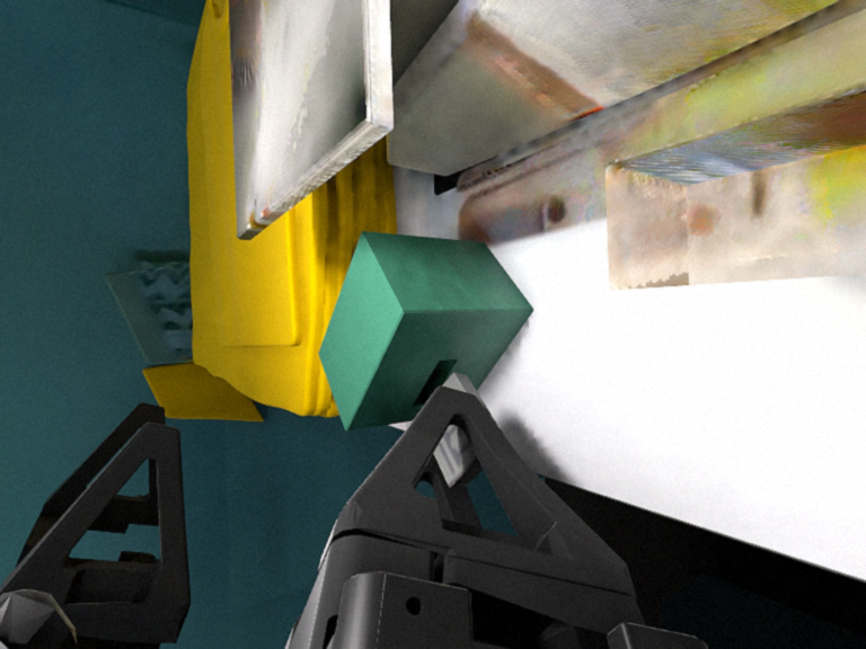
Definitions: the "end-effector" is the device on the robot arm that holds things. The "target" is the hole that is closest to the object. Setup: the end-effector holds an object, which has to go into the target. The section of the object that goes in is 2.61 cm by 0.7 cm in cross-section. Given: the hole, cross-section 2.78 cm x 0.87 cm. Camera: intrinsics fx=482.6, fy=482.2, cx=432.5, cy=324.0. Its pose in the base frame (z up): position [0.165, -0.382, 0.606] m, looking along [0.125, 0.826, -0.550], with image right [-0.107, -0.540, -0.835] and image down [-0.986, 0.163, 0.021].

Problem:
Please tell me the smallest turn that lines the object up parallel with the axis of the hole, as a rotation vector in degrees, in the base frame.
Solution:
[2, -3, -4]
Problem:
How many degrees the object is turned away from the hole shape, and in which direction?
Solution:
16° clockwise
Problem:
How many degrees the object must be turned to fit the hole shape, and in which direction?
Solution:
16° counterclockwise
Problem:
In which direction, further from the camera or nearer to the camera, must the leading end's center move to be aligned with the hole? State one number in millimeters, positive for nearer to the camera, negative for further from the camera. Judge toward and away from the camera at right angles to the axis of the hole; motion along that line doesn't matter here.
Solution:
2.8
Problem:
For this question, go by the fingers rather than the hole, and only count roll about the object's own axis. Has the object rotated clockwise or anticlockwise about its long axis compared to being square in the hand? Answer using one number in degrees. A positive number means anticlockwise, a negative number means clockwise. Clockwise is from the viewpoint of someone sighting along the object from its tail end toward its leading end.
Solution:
-16
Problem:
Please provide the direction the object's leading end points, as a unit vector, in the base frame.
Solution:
[0.77, 0.63, -0.07]
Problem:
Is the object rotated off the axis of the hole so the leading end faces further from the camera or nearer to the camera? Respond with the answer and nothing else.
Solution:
Further
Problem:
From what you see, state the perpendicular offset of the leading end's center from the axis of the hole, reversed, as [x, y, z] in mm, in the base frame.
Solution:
[1.2, -1.8, 1.8]
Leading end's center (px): (440, 395)
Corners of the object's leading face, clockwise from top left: (453, 371), (466, 374), (428, 417), (415, 415)
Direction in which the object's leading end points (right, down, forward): [-0.37, -0.66, 0.66]
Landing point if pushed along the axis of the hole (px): (436, 386)
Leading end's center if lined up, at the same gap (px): (439, 392)
